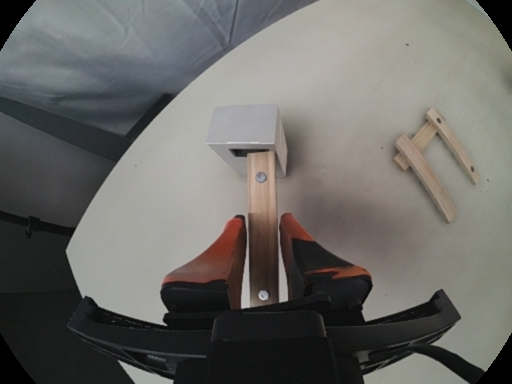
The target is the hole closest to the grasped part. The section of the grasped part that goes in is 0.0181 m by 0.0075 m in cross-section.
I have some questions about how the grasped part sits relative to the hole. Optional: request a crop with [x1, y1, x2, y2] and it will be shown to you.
[190, 110, 330, 250]
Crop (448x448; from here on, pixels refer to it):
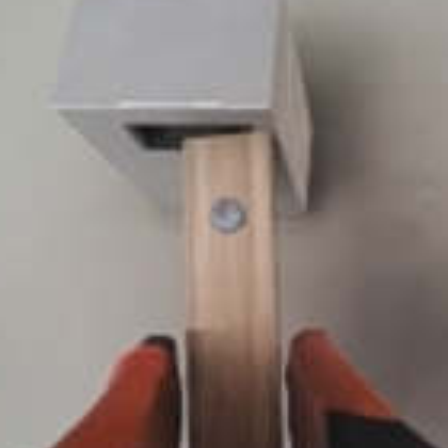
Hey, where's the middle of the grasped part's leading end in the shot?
(228, 140)
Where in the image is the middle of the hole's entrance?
(193, 138)
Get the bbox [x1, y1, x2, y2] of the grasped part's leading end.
[183, 130, 272, 151]
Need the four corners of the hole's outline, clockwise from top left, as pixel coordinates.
(133, 125), (241, 127), (251, 151), (152, 148)
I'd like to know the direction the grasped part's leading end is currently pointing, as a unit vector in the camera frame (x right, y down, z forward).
[-0.02, -0.98, 0.21]
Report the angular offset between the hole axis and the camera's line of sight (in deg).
69
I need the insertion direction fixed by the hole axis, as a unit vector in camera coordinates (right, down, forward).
[0.12, -0.98, 0.19]
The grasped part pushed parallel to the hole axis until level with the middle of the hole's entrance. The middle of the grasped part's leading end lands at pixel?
(229, 135)
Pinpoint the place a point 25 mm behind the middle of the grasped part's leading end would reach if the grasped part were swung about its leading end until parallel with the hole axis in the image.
(215, 254)
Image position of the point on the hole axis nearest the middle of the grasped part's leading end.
(193, 143)
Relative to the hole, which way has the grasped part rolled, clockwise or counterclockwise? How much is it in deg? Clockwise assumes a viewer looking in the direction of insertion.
2° clockwise
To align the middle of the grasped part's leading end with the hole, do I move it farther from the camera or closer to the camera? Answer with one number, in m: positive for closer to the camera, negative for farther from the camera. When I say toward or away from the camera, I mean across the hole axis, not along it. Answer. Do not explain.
-0.0045
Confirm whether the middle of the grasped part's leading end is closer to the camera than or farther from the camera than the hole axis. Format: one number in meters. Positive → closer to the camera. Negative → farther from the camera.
0.0045
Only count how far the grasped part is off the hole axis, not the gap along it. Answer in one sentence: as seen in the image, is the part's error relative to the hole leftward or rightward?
Its error is rightward.
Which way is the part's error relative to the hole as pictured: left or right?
Right
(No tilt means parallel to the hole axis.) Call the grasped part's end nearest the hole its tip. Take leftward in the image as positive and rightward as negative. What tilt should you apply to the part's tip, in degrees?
-8°
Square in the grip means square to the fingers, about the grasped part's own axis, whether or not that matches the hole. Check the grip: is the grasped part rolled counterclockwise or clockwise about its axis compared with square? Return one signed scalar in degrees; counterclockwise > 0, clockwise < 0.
10
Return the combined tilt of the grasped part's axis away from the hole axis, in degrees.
8
